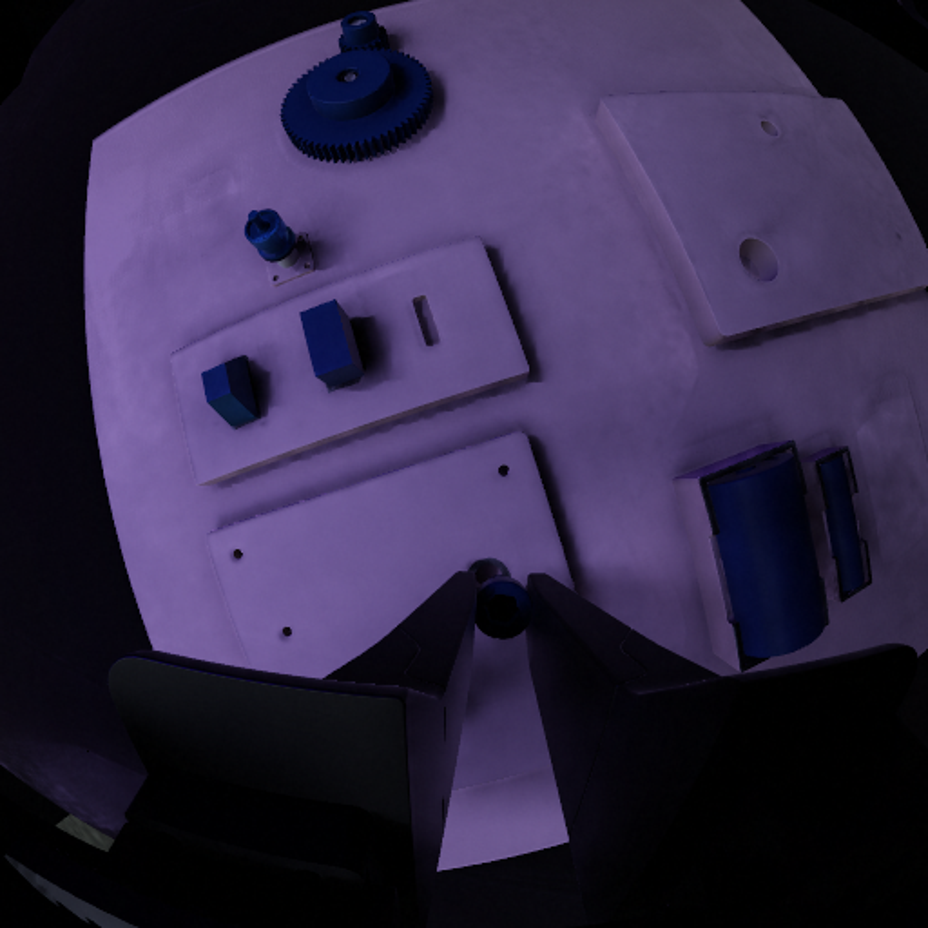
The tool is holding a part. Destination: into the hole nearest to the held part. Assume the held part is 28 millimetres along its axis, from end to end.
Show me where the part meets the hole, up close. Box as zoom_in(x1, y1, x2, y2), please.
zoom_in(390, 480, 580, 670)
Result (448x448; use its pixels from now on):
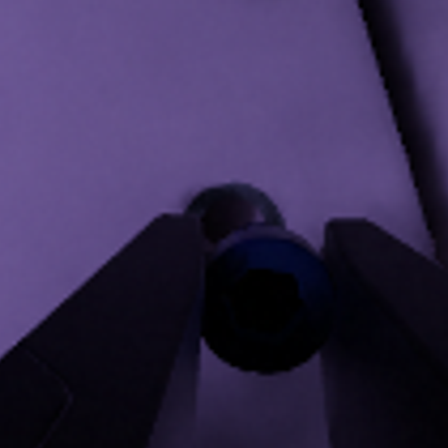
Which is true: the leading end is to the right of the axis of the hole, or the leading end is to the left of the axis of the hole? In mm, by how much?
2.5 mm right
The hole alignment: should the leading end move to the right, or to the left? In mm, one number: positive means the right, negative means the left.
-2.5
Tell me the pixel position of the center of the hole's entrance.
(232, 231)
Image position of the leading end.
(258, 257)
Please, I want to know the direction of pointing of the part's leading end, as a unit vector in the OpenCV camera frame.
[0.05, 0.11, 0.99]
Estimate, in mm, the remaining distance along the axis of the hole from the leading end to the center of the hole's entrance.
Hard to tell from nearly end-on: roughly 6 to 22 mm. A side view would settle it.
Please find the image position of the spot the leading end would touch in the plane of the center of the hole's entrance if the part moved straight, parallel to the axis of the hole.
(251, 226)
